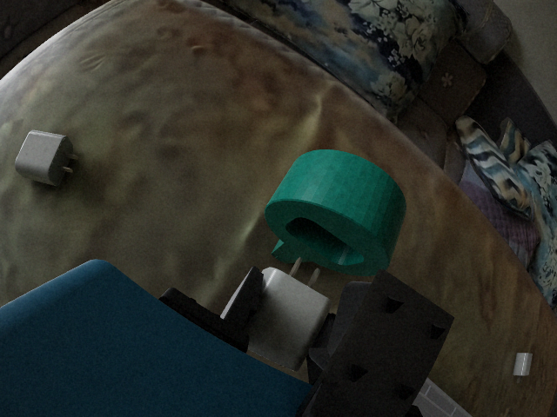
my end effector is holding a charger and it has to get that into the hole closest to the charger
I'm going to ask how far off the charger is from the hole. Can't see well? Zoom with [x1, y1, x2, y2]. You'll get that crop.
[190, 177, 430, 417]
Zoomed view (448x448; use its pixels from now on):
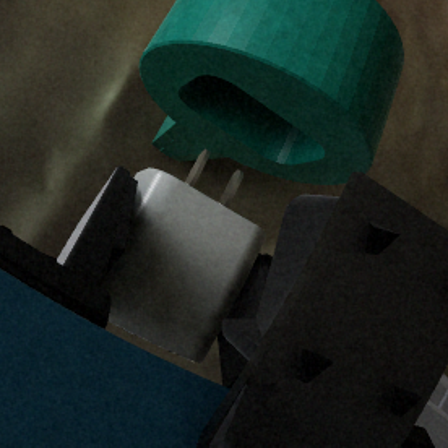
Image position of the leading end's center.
(223, 160)
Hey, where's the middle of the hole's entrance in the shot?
(249, 124)
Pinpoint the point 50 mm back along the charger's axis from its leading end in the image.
(146, 304)
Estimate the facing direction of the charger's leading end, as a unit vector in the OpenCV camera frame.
[0.47, -0.78, 0.42]
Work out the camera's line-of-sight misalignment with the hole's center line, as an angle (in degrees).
67.5 deg
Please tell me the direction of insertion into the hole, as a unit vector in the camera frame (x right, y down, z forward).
[0.47, -0.78, 0.42]
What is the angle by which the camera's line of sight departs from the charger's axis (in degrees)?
72.3 deg
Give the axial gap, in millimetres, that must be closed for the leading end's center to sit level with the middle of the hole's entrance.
12.7 mm
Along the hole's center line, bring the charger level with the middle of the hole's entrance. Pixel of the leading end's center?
(240, 126)
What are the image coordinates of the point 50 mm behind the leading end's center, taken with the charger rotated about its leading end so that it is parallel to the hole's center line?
(146, 304)
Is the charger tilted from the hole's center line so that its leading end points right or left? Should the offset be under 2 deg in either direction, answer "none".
none
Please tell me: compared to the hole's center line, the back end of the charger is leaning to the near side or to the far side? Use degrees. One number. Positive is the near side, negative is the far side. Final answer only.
0.2
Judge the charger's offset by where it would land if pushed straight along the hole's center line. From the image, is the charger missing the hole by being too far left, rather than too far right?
Yes
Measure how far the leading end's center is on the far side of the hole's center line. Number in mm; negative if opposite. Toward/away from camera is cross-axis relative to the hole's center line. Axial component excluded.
5.0
